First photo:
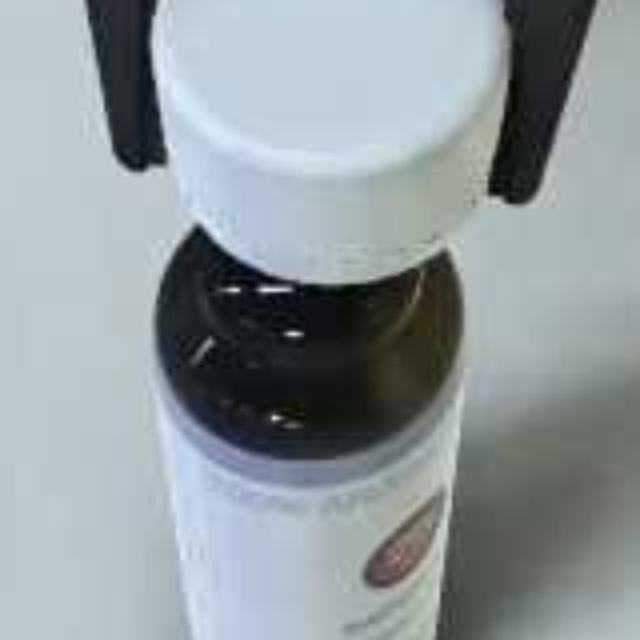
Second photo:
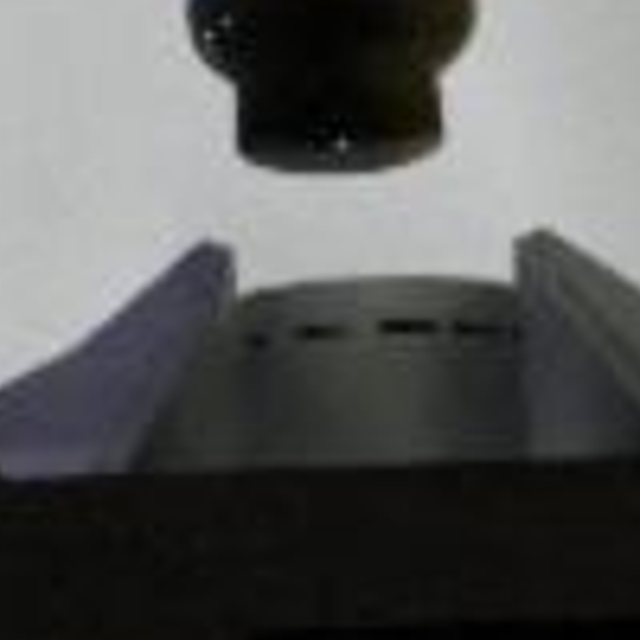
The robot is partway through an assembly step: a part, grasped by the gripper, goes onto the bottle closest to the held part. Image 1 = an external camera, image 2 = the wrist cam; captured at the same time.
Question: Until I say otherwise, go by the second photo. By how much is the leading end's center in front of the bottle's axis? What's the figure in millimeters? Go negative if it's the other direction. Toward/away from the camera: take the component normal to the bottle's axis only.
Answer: 0
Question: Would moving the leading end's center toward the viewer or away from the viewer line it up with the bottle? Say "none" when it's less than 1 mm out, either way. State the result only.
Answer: none
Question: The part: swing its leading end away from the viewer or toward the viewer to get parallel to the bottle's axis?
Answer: away
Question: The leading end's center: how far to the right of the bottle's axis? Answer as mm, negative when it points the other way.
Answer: +2
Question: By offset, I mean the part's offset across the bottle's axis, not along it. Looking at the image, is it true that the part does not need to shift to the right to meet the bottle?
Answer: Yes
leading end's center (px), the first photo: x=338, y=141
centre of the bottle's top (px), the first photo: x=310, y=233
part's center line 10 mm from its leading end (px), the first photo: x=333, y=52
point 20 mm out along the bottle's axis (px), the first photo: x=307, y=41
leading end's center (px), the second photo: x=377, y=295
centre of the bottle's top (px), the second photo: x=340, y=144
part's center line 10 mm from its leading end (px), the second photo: x=385, y=452
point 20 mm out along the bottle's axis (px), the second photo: x=359, y=438
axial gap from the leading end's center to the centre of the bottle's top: 11 mm
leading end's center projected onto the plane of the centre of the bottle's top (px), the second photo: x=367, y=143
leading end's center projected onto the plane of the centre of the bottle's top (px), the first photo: x=338, y=238
